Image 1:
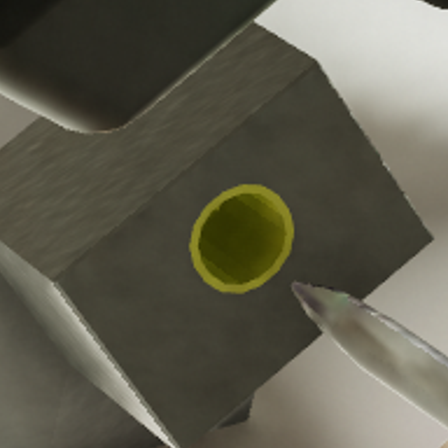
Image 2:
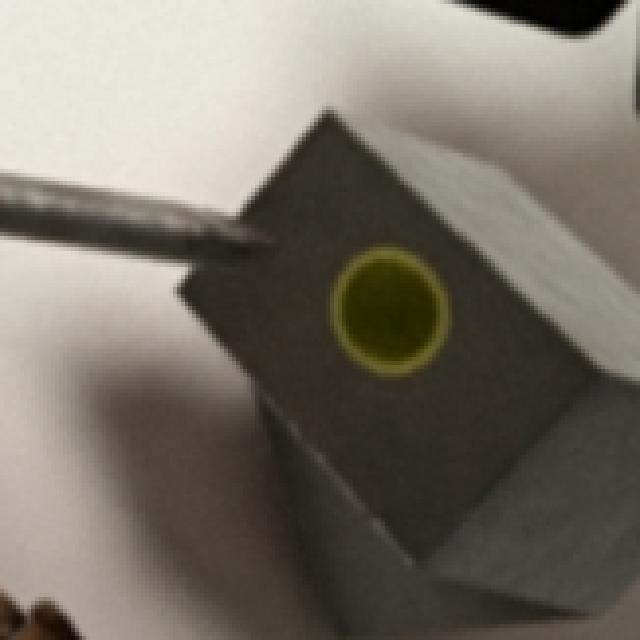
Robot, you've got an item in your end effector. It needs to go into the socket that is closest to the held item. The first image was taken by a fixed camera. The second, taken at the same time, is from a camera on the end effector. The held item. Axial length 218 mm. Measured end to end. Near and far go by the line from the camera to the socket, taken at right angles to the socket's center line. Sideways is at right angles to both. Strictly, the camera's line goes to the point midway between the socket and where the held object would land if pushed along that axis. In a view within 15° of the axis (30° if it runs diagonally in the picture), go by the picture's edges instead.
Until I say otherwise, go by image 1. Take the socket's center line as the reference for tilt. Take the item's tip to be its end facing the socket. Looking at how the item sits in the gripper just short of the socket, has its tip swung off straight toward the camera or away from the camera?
Its tip has swung 6° toward the camera.
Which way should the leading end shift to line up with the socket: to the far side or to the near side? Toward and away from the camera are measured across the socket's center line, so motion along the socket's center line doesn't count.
far side
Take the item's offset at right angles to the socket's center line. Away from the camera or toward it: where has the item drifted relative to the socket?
Toward it
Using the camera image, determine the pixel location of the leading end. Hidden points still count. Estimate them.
(293, 285)
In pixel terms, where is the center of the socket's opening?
(242, 239)
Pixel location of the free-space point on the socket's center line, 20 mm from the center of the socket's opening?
(333, 303)
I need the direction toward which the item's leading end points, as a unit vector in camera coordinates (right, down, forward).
[-0.60, -0.38, 0.70]
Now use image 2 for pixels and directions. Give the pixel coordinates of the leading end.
(281, 250)
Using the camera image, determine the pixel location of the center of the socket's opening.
(388, 310)
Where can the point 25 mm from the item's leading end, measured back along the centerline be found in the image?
(85, 218)
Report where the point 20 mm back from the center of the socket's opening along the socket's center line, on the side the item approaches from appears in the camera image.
(248, 266)
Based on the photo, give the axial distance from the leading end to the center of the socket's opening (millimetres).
16 mm
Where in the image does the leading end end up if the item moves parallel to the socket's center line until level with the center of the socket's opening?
(390, 285)
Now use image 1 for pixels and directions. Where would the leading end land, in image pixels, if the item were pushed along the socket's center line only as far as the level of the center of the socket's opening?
(222, 234)
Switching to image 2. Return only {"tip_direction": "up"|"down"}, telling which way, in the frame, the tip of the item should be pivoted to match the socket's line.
{"tip_direction": "down"}
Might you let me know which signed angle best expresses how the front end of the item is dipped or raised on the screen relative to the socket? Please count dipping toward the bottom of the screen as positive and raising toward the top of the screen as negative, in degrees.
-6°
